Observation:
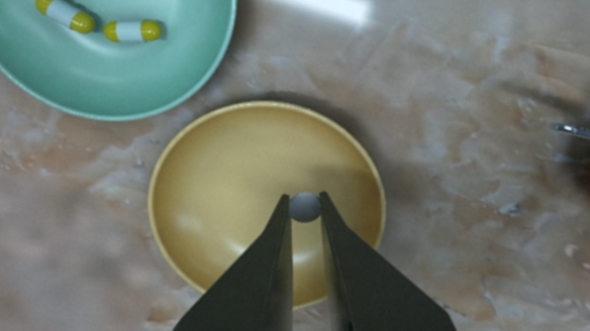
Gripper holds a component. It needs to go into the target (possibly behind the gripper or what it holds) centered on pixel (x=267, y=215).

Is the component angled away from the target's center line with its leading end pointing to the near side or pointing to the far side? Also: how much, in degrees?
Near side, 10°

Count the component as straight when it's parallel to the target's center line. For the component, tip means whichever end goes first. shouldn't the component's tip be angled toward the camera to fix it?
no

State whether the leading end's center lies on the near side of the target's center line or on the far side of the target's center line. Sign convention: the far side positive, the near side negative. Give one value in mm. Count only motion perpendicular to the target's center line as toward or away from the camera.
-15.9

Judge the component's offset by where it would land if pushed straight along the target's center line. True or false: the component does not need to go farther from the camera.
False

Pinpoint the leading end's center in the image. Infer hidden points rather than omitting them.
[305, 203]

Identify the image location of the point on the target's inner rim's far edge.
[251, 307]

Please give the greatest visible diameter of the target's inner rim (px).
229 px

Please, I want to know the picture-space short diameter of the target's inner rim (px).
200 px

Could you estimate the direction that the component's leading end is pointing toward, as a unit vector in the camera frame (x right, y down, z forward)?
[-0.09, -0.47, 0.88]

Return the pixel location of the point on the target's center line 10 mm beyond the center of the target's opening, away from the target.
[264, 229]

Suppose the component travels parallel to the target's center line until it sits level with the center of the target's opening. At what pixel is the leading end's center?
[306, 187]

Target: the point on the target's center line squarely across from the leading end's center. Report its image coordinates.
[263, 233]
